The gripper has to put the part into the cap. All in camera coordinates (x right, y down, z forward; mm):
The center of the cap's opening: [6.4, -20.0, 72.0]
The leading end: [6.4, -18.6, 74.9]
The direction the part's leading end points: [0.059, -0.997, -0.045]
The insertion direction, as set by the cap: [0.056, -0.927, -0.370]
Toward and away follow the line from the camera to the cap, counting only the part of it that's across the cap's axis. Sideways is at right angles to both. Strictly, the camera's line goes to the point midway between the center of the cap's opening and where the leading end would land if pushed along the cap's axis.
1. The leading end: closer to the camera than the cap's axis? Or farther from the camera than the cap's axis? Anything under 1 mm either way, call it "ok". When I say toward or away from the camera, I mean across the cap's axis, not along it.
farther
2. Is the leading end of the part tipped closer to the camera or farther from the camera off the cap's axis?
farther
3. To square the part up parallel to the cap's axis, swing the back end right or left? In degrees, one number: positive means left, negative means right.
1
